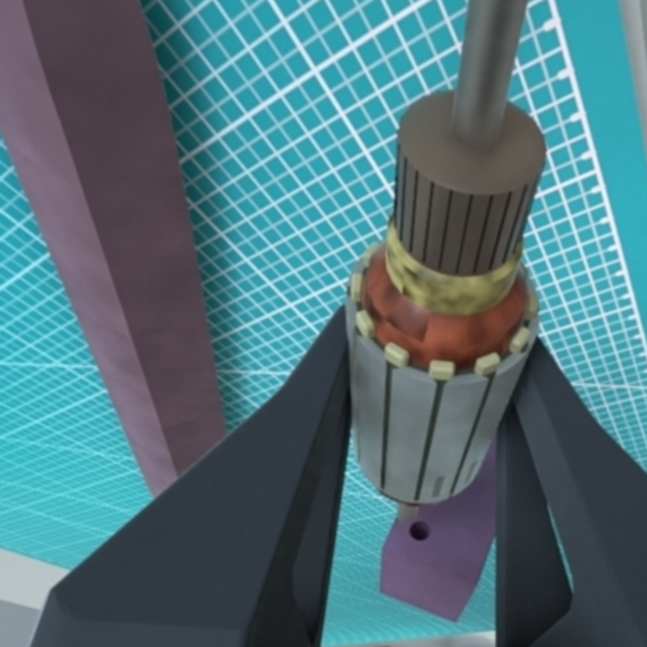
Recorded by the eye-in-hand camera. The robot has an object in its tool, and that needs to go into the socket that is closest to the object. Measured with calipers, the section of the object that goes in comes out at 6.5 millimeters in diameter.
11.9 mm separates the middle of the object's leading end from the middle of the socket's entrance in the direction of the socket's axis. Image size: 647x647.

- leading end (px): (406, 514)
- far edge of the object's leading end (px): (408, 505)

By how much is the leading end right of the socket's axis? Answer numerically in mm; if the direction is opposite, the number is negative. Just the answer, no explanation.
-5

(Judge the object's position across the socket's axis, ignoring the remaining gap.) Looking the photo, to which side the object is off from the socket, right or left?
Left
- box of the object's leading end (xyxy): [396, 505, 416, 524]

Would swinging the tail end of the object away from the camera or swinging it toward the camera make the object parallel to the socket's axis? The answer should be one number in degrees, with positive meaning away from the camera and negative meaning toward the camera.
4

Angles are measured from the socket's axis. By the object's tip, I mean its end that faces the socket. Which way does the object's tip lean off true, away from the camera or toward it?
Away
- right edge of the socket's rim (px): (430, 532)
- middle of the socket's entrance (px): (419, 531)
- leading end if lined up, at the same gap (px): (422, 516)
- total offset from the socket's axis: 5 mm
